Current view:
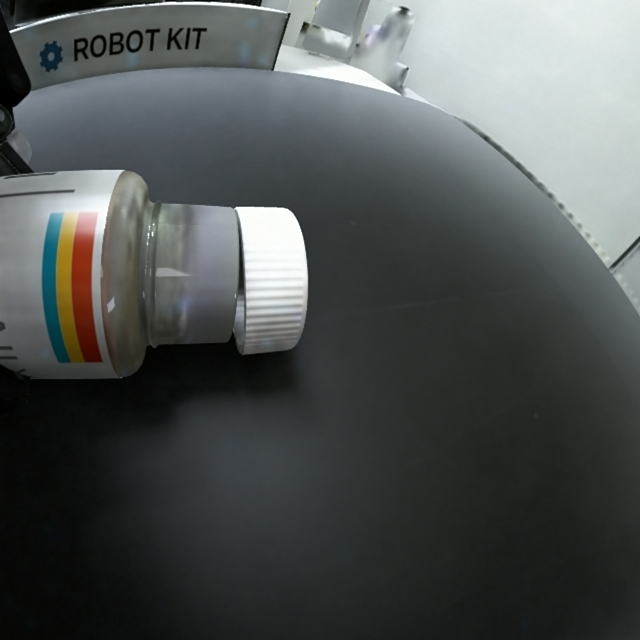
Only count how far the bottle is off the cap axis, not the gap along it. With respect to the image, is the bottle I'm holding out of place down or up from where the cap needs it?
up

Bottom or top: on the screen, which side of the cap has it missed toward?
top

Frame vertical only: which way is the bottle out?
Toward the top

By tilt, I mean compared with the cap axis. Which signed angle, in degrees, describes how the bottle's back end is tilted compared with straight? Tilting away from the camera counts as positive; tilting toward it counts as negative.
-5°

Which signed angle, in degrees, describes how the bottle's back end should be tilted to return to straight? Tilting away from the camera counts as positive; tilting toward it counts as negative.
+5°

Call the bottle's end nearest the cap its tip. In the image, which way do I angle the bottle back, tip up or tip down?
Tip up
